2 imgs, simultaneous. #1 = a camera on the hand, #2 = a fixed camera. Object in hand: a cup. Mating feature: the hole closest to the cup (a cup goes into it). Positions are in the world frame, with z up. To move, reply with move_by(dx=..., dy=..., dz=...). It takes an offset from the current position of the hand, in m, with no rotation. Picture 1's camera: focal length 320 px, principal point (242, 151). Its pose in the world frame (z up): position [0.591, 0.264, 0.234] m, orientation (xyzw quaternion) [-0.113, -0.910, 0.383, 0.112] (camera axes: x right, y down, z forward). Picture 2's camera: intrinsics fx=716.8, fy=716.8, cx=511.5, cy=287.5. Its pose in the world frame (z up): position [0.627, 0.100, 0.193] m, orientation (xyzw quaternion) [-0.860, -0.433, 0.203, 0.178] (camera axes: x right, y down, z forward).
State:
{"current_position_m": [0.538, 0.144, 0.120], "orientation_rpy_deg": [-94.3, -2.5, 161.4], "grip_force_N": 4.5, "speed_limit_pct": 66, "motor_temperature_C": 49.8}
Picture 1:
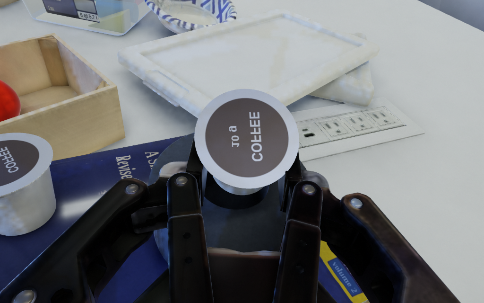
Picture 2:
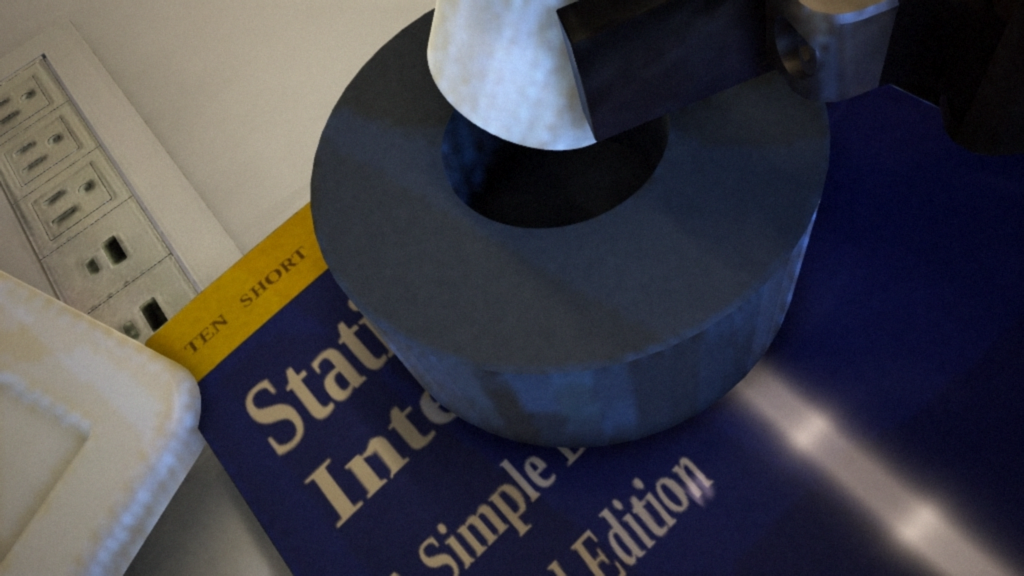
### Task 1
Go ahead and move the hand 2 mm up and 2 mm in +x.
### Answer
move_by(dx=0.002, dy=0.000, dz=0.002)
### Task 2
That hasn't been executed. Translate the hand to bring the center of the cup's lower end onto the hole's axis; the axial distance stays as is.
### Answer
move_by(dx=0.004, dy=0.001, dz=0.000)
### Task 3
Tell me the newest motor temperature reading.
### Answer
49.8 C
